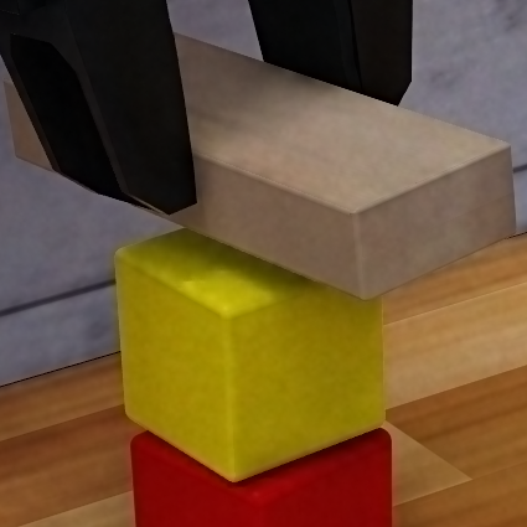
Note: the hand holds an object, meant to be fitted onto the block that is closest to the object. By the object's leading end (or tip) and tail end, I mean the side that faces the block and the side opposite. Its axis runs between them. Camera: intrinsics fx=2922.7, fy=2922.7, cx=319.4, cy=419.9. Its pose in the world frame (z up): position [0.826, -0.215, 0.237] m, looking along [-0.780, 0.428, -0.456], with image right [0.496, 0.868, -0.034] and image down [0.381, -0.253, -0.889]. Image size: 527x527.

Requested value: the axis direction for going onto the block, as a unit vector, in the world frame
[0.00, 0.00, -1.00]
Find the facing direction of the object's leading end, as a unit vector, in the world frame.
[0.04, 0.08, -1.00]
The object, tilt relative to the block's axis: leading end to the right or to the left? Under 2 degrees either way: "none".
right
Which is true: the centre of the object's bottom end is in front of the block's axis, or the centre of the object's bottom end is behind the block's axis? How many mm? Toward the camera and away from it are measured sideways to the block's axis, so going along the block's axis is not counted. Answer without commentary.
behind, 8.6 mm
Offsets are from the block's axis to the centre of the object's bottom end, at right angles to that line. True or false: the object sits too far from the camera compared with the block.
True
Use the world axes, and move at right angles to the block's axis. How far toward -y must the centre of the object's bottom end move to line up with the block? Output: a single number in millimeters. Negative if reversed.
5.1
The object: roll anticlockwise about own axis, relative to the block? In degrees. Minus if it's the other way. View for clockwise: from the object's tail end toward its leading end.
1
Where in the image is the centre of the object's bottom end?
(252, 194)
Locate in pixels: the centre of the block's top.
(246, 251)
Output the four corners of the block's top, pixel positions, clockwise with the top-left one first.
(108, 248), (266, 196), (386, 254), (225, 311)
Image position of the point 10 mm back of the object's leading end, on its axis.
(244, 134)
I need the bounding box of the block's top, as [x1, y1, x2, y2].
[108, 196, 386, 311]
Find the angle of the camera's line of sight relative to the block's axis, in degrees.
66 degrees
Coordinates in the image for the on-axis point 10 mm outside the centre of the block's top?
(243, 189)
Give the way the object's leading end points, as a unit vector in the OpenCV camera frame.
[0.12, 0.88, 0.45]
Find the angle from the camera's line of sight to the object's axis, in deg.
68 degrees
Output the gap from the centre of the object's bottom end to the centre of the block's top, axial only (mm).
5.6 mm
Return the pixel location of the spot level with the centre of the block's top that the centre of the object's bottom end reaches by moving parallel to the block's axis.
(254, 228)
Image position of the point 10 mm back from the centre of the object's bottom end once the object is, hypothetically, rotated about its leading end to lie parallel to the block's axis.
(249, 133)
